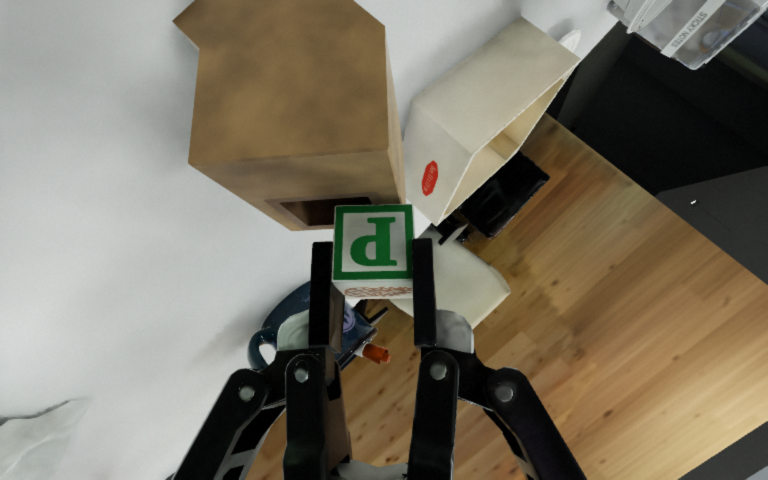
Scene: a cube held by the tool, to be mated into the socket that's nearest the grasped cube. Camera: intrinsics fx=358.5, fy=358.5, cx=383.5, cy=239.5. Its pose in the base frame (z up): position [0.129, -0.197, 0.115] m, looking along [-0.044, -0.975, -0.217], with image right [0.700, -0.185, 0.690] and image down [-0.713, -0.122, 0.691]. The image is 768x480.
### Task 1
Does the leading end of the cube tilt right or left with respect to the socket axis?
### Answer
right
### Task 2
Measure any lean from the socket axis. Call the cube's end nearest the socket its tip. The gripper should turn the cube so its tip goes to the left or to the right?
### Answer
So the tip goes to the left.
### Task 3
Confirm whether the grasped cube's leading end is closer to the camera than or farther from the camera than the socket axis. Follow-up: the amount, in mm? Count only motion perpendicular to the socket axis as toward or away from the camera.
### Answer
1 mm farther
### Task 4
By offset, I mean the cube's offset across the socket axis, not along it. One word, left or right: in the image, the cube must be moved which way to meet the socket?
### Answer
left
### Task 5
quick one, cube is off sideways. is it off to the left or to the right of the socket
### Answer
to the right
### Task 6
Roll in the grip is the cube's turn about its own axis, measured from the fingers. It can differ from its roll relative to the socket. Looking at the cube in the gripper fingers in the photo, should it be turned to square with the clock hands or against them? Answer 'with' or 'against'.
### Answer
against
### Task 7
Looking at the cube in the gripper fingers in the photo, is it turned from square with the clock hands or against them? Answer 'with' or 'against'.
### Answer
with
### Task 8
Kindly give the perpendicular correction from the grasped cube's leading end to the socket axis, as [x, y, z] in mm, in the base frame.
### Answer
[-11.5, 5.5, -11.0]
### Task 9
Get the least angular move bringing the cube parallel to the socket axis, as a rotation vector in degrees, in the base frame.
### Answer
[6, -1, 6]
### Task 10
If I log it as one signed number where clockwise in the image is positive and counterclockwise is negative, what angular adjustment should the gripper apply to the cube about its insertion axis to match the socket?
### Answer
-5.6°
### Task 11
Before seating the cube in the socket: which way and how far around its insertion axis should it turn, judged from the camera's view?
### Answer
counterclockwise 5.6°
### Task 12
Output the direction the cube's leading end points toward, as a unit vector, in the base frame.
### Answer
[0.64, -0.24, -0.73]
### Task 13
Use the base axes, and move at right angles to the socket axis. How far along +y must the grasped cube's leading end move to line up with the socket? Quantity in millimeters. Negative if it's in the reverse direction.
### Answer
5
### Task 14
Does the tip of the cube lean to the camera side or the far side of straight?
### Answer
It leans to the far side, by 8.4°.
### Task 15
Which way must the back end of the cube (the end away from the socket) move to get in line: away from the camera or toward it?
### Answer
Away from the camera
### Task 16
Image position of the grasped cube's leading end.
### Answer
[375, 220]
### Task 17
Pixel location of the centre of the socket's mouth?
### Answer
[334, 213]
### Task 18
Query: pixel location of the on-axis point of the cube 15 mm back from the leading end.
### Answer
[376, 254]
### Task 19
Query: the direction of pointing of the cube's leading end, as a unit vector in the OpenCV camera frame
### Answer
[-0.01, -0.93, 0.37]
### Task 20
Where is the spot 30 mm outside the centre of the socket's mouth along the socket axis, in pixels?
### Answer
[334, 287]
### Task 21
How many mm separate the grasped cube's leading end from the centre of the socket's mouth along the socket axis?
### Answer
3 mm
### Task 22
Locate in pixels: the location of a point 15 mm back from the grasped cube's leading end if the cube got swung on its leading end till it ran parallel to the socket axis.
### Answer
[376, 256]
